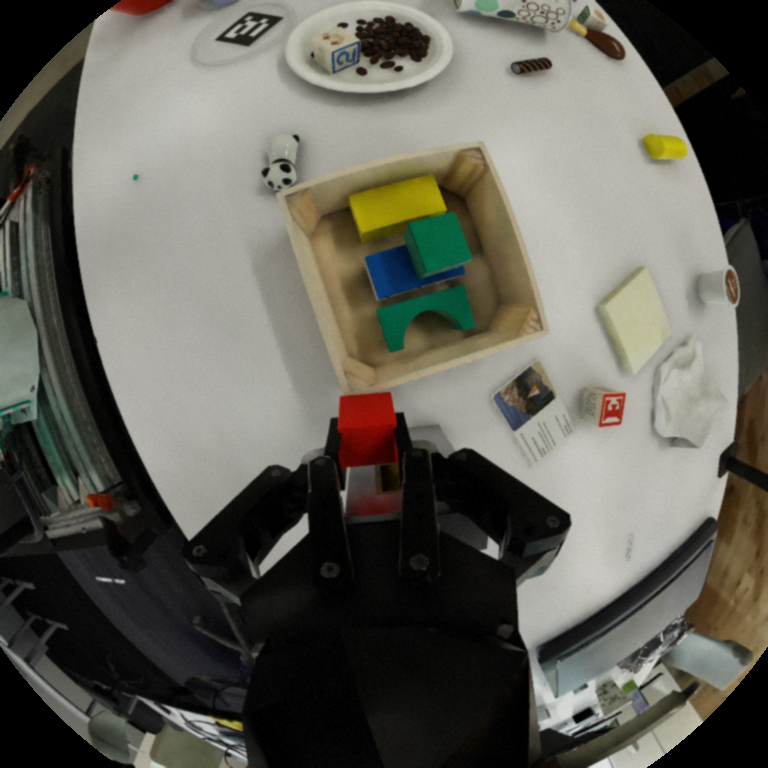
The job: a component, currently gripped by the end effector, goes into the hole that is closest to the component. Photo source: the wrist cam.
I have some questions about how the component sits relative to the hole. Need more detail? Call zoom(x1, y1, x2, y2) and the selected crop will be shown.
zoom(280, 340, 470, 530)
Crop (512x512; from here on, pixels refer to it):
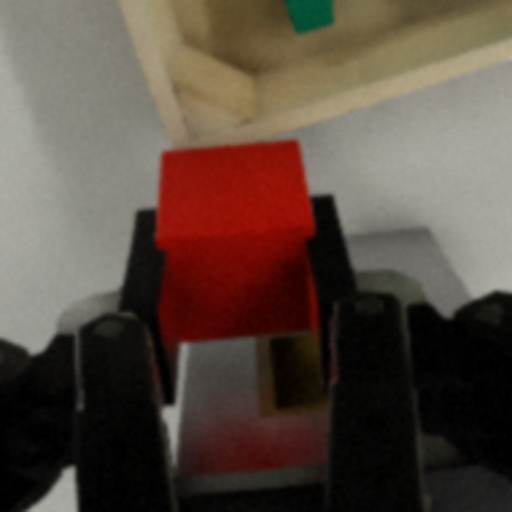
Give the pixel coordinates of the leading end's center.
[243, 290]
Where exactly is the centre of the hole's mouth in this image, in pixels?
[342, 363]
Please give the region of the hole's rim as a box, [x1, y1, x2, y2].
[267, 323, 429, 409]
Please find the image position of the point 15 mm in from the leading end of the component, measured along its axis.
[237, 236]
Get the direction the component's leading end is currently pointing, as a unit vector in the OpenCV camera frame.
[0.05, 0.86, 0.51]
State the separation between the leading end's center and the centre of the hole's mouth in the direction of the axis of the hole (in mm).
13.9
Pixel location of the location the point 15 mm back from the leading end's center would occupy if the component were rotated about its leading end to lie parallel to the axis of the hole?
[236, 225]
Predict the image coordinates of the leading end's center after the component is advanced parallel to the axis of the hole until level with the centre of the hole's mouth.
[250, 347]
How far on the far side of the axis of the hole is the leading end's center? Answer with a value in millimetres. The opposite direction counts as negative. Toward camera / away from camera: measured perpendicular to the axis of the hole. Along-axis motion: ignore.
+11.7
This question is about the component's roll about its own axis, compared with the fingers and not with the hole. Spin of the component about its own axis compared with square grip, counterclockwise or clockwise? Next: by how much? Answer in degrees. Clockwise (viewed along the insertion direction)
0 degrees
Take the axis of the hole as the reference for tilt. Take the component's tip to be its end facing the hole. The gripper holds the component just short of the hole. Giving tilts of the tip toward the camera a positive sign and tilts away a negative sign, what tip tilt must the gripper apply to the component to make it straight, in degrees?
+19°
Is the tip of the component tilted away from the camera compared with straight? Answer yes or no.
yes
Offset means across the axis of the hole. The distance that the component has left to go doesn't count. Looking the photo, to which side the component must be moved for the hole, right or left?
Right
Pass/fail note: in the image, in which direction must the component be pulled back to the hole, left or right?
Right
